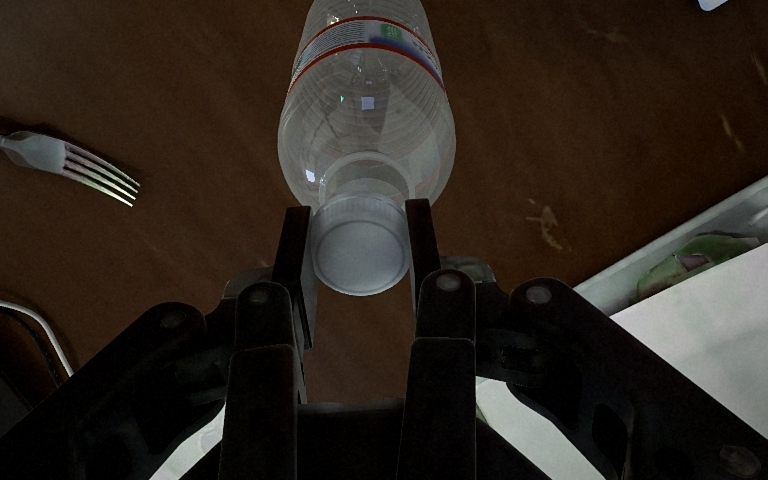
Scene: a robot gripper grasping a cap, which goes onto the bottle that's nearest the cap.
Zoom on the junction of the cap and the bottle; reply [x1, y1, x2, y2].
[270, 140, 450, 320]
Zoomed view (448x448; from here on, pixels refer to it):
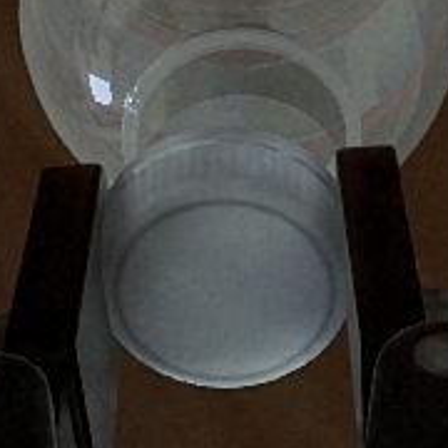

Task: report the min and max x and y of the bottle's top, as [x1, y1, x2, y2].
[136, 93, 346, 273]

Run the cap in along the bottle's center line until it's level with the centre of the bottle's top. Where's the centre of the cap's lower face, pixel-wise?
(226, 201)

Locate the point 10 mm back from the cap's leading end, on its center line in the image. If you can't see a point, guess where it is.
(225, 284)

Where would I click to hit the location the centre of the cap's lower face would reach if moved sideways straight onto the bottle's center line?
(241, 219)

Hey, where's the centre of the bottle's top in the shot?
(241, 186)

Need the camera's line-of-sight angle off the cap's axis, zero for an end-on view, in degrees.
33°

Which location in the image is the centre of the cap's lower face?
(226, 234)

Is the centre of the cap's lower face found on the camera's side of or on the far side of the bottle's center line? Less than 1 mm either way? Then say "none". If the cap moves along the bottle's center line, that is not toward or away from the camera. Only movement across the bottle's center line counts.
far side

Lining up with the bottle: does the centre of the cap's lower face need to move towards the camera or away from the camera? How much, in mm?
towards, 2 mm

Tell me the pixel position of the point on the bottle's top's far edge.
(240, 273)

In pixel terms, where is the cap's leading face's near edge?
(226, 124)

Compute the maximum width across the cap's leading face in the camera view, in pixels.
251 px

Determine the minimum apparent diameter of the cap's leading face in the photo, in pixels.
209 px
